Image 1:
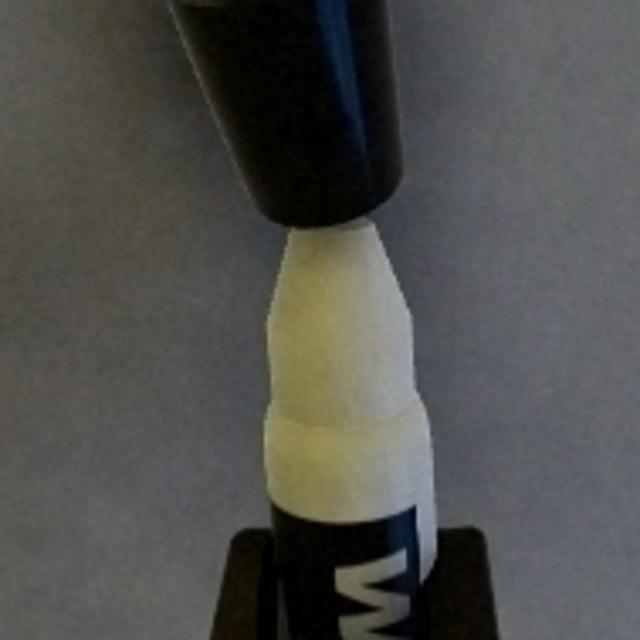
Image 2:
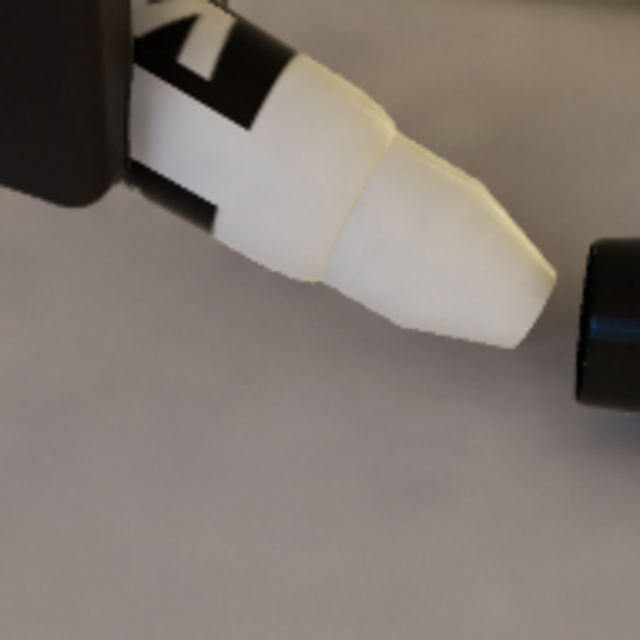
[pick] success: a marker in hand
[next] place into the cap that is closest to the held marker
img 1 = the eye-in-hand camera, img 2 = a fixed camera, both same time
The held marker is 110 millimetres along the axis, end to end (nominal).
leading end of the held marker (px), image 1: (332, 224)
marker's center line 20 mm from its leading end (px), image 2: (344, 199)
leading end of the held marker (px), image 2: (532, 310)
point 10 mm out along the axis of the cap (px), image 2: (479, 317)
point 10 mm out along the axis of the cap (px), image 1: (347, 255)
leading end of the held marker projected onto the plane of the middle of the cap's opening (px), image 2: (588, 313)
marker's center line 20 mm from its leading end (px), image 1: (344, 411)

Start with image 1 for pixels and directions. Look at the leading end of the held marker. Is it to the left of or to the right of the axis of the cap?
left
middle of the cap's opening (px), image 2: (587, 323)

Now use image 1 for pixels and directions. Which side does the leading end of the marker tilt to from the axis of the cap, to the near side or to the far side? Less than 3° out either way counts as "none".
far side

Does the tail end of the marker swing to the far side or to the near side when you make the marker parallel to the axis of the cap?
far side

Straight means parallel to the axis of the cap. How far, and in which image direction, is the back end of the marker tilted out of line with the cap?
11° to the left
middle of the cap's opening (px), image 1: (326, 177)
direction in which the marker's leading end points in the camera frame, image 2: [0.87, 0.46, 0.16]
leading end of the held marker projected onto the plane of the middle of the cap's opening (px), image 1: (321, 182)

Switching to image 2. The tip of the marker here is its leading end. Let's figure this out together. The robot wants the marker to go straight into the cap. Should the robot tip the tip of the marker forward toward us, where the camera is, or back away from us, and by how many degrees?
Forward toward us, 11 degrees.
